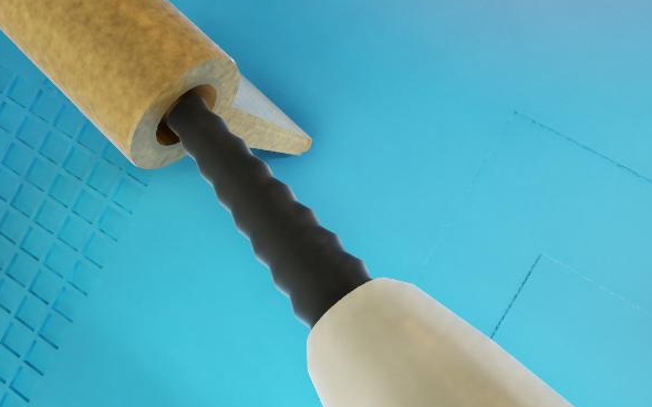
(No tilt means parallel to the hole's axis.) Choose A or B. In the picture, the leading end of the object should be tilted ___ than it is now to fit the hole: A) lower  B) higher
A

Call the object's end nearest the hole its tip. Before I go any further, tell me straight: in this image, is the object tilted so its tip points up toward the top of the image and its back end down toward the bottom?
Yes

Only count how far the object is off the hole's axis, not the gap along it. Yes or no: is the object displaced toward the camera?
Yes

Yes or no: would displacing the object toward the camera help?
No

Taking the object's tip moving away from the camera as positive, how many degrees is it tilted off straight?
6.4°

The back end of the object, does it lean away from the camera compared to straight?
No

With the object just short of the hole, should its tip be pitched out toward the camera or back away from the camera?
Out toward the camera
